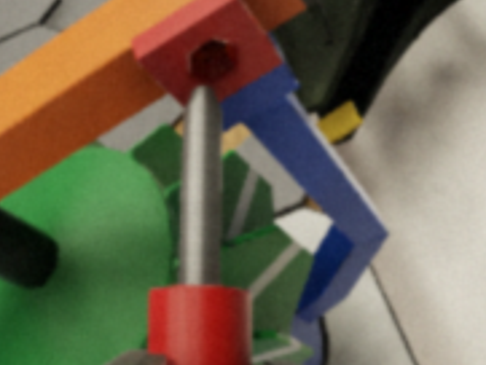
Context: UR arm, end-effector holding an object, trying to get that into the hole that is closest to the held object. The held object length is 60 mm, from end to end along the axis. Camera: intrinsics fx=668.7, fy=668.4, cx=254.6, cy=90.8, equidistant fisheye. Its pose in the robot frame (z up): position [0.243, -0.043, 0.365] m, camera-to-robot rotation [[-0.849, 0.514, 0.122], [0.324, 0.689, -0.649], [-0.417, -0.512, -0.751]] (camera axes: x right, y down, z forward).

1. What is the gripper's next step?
Swing the object's tail end 21.0° right and 13.4° to the near side, pivoting on its leading end. Move the object 3 mm right and 2 mm to the near side. Then guide it straight in.

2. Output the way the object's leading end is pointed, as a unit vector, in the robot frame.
[-0.40, -0.91, 0.13]

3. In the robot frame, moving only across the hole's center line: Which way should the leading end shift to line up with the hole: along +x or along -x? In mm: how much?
-x, 3 mm

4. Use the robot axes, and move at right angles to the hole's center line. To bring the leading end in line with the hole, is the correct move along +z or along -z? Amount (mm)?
+z, 2 mm

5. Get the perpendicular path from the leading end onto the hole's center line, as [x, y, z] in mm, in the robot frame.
[-3.5, 0.0, 1.6]

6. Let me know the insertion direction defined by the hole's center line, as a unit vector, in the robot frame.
[0.00, -1.00, 0.01]
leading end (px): [203, 89]
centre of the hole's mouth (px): [212, 61]
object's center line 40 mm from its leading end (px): [199, 349]
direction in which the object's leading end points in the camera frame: [-0.01, -0.90, 0.44]
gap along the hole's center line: 3 mm
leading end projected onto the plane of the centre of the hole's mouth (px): [199, 78]
